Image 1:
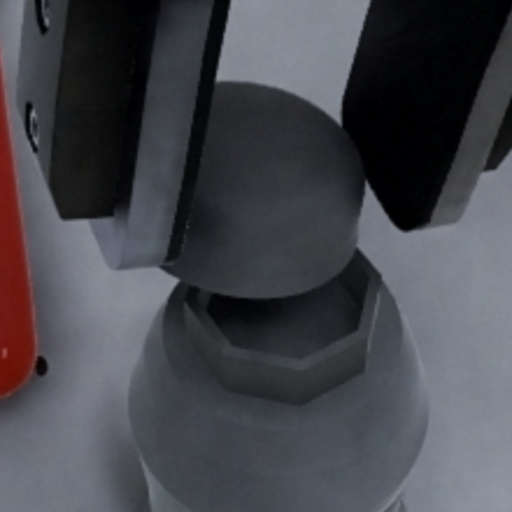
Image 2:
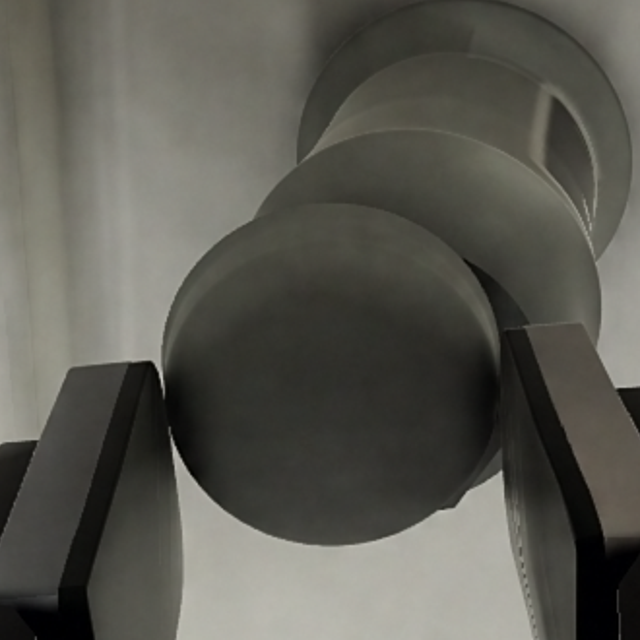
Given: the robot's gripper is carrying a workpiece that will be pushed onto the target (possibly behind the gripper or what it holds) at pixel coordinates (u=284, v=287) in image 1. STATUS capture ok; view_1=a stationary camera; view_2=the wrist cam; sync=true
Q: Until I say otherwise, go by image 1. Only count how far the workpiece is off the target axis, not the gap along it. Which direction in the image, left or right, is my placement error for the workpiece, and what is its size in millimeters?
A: Left, 6 mm
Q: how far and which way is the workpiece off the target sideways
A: 6 mm left
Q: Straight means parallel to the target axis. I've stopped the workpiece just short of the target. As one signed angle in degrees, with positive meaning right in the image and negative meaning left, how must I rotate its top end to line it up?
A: -9.7°
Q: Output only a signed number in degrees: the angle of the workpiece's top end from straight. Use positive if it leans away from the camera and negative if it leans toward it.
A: 7.4
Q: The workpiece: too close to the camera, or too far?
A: Too far
